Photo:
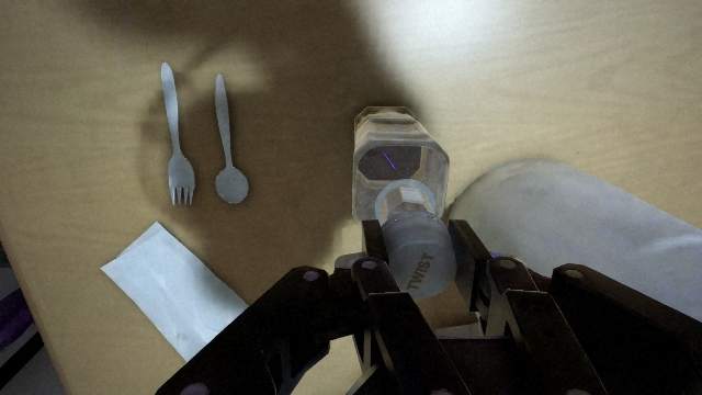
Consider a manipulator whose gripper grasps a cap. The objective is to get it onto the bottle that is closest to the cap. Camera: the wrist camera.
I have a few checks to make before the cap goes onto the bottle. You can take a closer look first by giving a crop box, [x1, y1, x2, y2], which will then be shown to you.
[330, 170, 470, 310]
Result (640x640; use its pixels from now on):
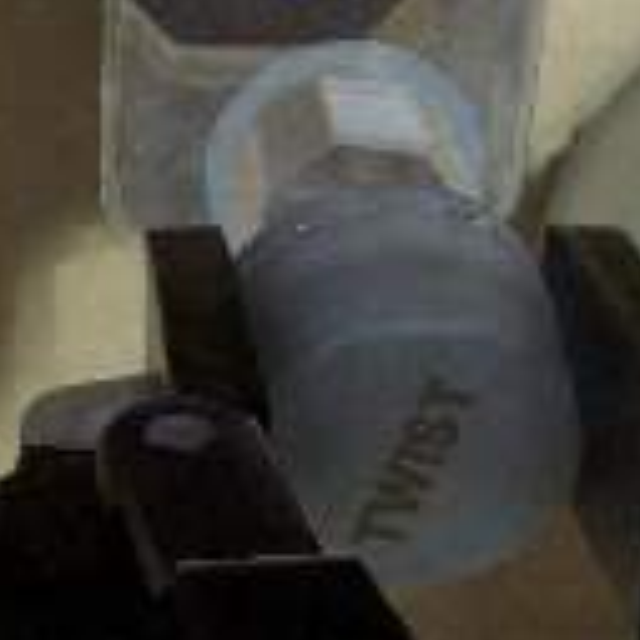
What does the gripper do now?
Swing the cap's tail end 9° towards the camera, pivoting on its leading end. Then guide it straight on.
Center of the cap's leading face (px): (377, 322)
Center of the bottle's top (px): (363, 245)
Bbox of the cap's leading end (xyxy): [211, 182, 543, 451]
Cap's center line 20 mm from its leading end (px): (412, 455)
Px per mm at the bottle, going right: 9.5
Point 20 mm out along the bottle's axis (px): (386, 331)
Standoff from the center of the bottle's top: 18 mm
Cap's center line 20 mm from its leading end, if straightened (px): (405, 427)
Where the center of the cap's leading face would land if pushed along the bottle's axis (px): (356, 245)
